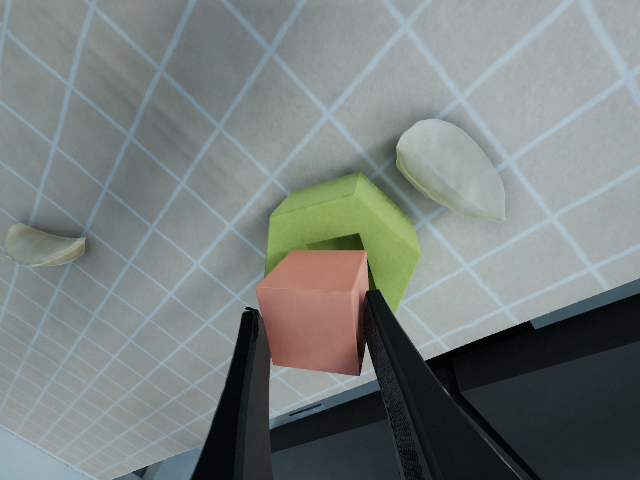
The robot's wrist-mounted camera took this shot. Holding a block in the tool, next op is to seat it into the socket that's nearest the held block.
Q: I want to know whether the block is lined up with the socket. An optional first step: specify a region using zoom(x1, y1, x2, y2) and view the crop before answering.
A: zoom(250, 200, 420, 370)
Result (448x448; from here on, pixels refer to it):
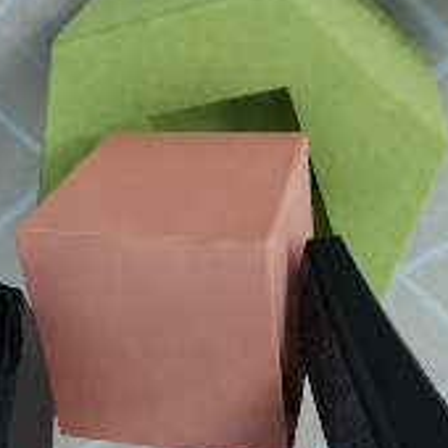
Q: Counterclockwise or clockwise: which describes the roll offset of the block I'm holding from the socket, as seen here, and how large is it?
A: Clockwise, 11°.
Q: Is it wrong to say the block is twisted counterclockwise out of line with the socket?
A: Yes
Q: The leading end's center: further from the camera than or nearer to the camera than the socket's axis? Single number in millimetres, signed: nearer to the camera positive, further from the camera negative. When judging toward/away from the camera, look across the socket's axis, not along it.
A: -0.2
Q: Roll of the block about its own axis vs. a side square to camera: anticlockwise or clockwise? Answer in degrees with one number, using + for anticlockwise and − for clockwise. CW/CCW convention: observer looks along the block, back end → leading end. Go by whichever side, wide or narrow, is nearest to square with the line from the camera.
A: +29
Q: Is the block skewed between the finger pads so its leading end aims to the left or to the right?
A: Right
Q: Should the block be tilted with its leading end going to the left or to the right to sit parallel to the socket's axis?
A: Left
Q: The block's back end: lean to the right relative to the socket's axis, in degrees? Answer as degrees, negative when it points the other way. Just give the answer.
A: -6
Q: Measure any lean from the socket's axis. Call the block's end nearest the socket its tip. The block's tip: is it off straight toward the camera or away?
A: Away, by 6°.
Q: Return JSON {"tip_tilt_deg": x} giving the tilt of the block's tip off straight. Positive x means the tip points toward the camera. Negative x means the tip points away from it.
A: {"tip_tilt_deg": -6}
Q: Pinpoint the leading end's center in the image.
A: [215, 222]
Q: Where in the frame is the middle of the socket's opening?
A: [222, 187]
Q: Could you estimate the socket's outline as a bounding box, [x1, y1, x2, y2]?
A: [104, 85, 338, 272]
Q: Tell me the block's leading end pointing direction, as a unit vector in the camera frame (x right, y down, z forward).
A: [0.28, -0.35, 0.89]
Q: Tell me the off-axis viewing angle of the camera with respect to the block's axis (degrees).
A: 33
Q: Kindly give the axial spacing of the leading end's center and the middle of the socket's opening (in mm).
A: 10.5
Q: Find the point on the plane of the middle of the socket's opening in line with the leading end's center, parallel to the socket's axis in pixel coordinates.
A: [223, 188]
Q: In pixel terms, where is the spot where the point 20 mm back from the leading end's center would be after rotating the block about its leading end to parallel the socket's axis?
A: [194, 301]
